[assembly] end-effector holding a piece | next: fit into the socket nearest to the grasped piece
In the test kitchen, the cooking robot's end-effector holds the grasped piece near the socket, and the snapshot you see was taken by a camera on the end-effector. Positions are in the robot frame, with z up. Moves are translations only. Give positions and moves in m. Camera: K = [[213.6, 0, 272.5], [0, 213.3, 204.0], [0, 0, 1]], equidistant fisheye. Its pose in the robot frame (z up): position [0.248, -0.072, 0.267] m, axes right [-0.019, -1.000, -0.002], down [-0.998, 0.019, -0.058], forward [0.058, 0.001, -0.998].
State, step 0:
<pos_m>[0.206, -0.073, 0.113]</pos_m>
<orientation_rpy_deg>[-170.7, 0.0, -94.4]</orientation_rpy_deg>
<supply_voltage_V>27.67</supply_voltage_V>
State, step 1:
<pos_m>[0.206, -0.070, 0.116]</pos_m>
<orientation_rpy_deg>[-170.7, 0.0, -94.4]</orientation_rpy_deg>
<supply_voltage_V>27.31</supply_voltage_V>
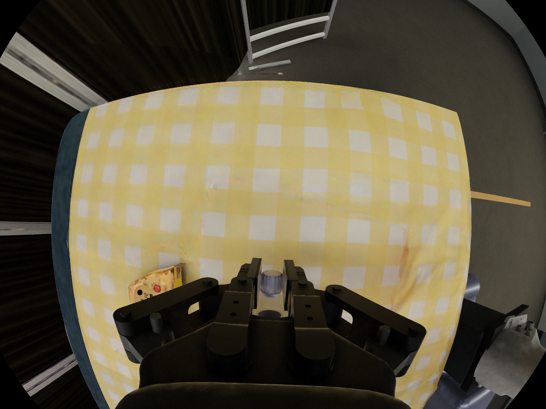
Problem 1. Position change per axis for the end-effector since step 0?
[0.000, 0.003, 0.003]
